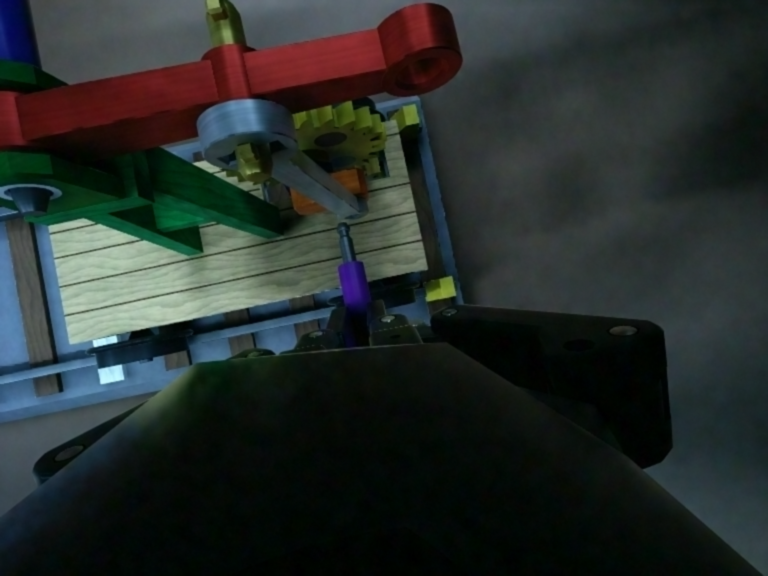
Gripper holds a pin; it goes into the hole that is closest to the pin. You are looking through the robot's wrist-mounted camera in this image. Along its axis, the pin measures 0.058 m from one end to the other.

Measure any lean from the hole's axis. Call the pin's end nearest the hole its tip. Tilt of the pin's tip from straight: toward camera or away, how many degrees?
Away, 13°
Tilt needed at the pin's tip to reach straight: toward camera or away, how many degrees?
Toward, 13°
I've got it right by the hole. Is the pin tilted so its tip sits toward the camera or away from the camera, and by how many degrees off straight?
Tip away from the camera, 13°
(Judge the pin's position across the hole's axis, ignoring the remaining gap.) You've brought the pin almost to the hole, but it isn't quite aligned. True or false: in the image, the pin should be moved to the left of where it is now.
False
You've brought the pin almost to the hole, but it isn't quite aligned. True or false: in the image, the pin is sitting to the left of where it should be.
True
